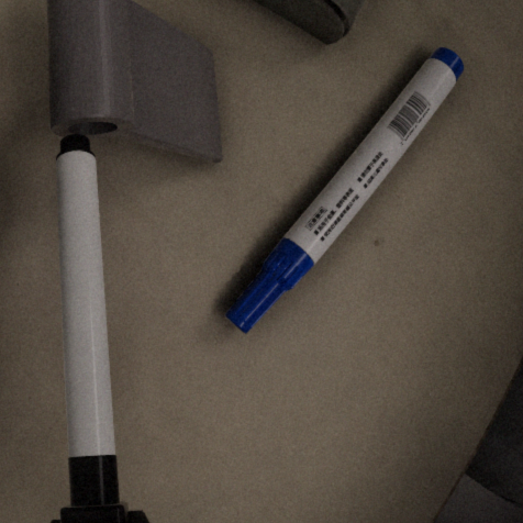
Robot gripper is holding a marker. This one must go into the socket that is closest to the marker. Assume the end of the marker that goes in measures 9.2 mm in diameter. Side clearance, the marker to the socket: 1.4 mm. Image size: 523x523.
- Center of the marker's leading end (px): (75, 141)
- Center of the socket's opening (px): (92, 128)
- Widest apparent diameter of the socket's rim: 50 px
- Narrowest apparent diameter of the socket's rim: 13 px
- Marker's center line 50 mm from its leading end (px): (85, 350)
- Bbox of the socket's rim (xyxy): [67, 121, 117, 134]
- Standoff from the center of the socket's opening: 3 mm
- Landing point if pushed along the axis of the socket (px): (74, 128)
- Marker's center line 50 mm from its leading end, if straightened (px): (85, 353)
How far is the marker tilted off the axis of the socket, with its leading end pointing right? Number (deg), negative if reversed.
0
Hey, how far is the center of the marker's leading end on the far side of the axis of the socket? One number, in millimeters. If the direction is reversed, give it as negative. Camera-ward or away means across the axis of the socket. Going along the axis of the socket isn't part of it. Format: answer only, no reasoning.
-1
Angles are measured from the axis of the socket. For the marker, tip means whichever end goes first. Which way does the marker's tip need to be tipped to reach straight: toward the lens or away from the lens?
Toward the lens, by 20°.
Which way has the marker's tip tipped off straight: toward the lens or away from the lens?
Away from the lens, by 20°.
